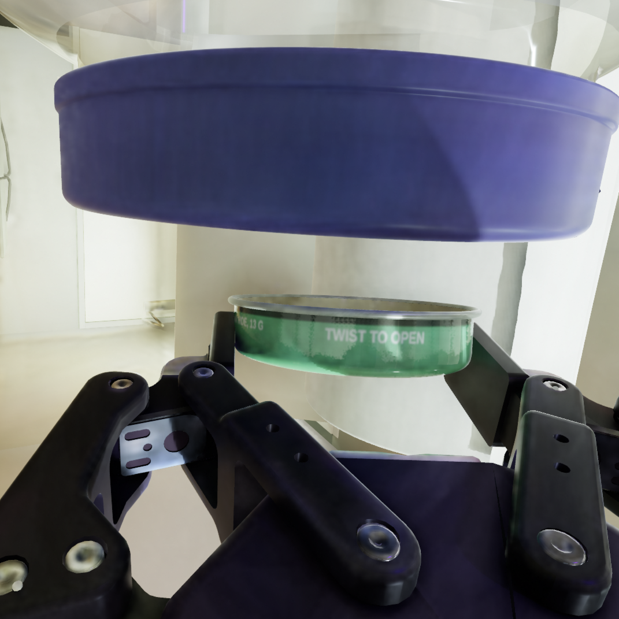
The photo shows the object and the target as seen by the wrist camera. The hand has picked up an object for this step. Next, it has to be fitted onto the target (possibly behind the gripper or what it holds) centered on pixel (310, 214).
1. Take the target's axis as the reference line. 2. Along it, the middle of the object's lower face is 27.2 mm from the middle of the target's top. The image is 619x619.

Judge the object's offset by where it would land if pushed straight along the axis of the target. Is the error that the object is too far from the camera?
Yes
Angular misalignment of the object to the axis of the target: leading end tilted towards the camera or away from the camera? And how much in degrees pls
10° away
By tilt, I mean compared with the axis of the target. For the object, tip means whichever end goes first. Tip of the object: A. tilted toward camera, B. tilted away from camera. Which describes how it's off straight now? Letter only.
B
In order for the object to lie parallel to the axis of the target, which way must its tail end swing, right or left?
Left
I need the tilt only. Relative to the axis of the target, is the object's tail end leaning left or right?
Right
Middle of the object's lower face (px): (348, 301)
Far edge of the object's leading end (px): (345, 296)
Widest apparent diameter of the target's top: 513 px
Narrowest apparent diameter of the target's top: 32 px
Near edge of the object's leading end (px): (353, 309)
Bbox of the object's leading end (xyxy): [228, 293, 482, 312]
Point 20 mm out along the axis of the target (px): (304, 292)
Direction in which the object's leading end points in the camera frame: [0.04, -1.00, -0.04]
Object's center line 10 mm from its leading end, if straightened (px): (345, 332)
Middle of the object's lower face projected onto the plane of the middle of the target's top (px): (357, 212)
